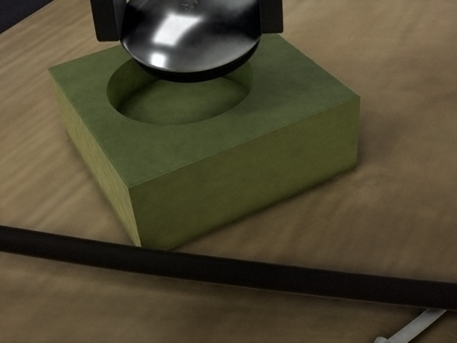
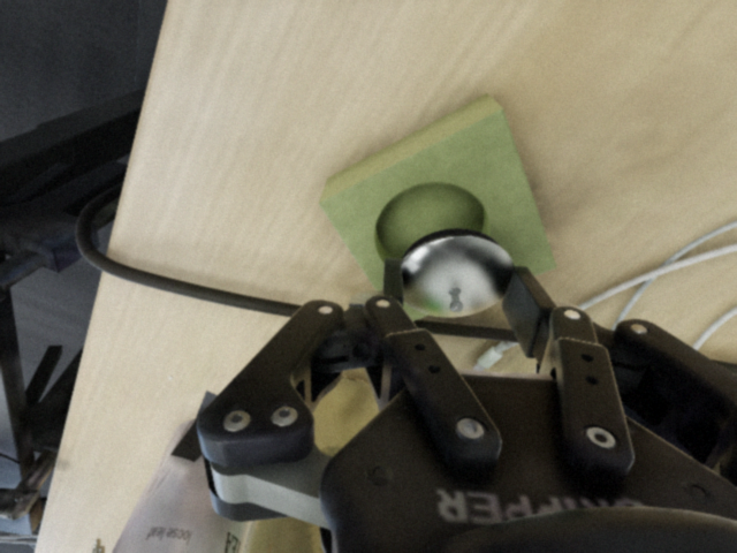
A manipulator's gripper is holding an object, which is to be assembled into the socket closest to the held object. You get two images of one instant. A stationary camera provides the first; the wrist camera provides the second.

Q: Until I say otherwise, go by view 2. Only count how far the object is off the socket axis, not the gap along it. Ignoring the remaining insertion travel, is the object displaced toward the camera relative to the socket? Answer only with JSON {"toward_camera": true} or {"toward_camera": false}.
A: {"toward_camera": false}
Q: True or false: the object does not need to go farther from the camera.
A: True
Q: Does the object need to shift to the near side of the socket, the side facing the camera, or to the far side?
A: near
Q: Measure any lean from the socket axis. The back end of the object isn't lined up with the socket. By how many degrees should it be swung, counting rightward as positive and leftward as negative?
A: +3°
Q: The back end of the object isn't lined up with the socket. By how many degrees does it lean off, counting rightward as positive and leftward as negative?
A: -3°
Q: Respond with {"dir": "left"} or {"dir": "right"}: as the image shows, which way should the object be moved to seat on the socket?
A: {"dir": "left"}
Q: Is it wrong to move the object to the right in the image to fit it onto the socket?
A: Yes
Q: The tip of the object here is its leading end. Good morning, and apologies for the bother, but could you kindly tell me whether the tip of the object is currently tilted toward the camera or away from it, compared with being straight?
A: Toward
